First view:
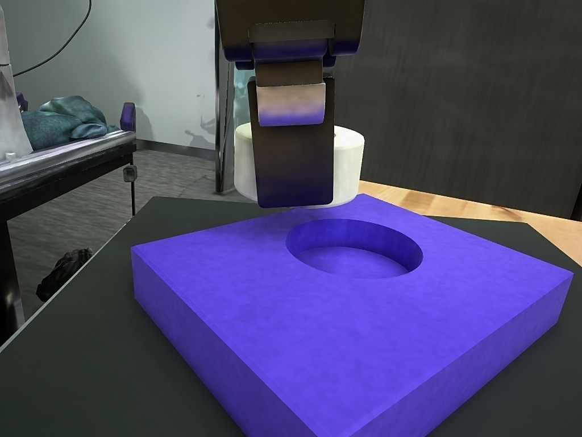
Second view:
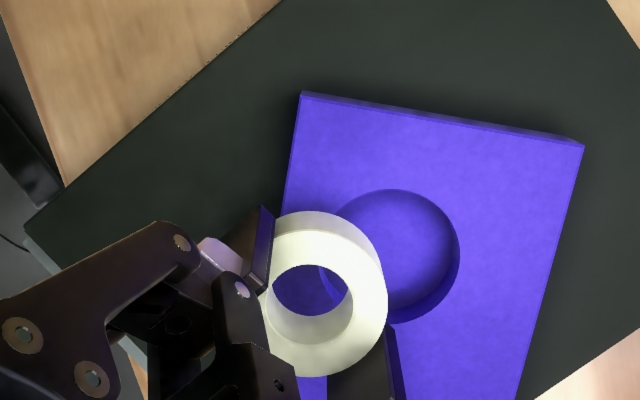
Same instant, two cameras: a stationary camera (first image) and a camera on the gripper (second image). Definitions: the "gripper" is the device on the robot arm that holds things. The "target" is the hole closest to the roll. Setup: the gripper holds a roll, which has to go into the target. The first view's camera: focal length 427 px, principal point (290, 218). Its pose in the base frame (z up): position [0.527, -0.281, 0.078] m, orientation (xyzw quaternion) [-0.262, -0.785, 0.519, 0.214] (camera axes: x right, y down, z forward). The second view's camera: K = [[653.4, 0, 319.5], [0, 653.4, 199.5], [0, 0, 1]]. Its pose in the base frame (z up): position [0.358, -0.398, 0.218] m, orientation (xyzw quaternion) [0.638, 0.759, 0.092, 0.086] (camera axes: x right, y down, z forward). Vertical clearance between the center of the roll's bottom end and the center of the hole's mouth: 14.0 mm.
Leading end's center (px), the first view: (296, 187)
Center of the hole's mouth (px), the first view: (353, 244)
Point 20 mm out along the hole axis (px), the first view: (360, 187)
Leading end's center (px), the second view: (310, 279)
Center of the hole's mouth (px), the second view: (388, 258)
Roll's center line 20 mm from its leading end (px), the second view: (308, 306)
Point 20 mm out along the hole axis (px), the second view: (394, 281)
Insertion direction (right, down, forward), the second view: [0.01, -0.25, 0.97]
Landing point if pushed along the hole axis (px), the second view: (311, 263)
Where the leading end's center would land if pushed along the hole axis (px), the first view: (293, 223)
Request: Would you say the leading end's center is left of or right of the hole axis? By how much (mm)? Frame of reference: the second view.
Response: Left, 25.0 mm
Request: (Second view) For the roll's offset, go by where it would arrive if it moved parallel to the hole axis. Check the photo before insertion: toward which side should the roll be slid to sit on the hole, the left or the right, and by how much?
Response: The right, 25.0 mm
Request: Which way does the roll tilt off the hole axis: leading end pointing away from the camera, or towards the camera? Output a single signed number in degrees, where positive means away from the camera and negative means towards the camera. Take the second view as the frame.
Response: 0
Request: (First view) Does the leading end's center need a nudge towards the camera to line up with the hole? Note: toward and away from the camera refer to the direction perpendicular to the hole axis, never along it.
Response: Yes
